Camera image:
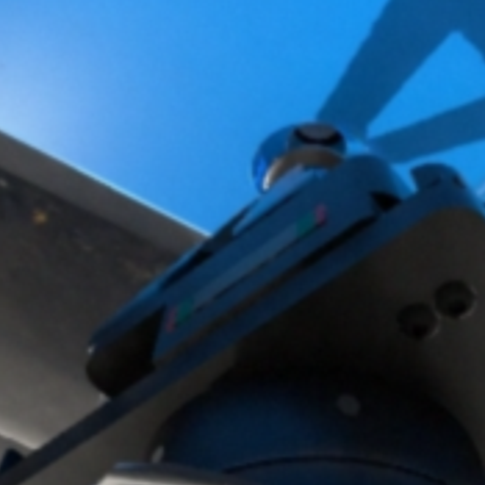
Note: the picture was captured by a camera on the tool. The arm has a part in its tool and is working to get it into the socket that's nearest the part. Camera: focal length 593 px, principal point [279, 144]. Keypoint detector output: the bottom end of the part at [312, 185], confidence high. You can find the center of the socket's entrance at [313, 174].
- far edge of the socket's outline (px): [307, 220]
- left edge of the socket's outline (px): [252, 166]
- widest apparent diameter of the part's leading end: 94 px
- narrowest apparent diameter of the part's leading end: 78 px
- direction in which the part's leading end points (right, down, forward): [0.09, -0.50, 0.86]
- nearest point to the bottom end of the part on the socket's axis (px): [311, 186]
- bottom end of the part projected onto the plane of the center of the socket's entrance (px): [313, 173]
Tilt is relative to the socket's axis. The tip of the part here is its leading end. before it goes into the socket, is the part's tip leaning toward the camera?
no
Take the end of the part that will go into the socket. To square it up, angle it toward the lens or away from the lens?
Toward the lens
